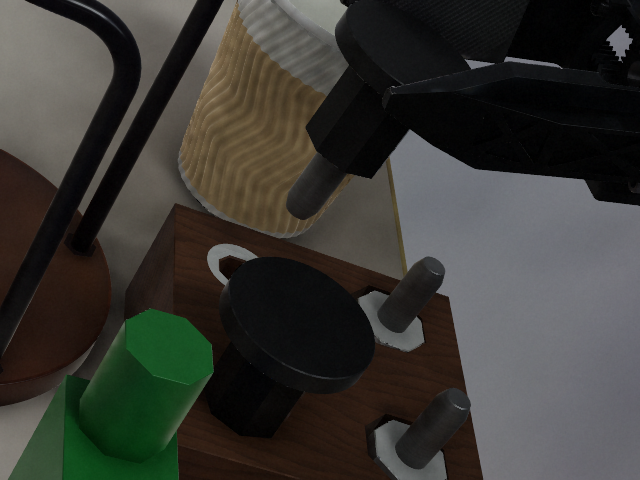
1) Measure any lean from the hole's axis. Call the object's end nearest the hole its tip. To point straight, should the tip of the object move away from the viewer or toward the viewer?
away
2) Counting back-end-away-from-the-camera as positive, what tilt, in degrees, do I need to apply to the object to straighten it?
-3 degrees
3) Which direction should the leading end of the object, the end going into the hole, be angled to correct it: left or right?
right
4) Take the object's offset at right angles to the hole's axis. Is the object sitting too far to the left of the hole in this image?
No
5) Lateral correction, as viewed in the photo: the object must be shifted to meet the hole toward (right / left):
Left
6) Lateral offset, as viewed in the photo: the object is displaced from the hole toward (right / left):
Right
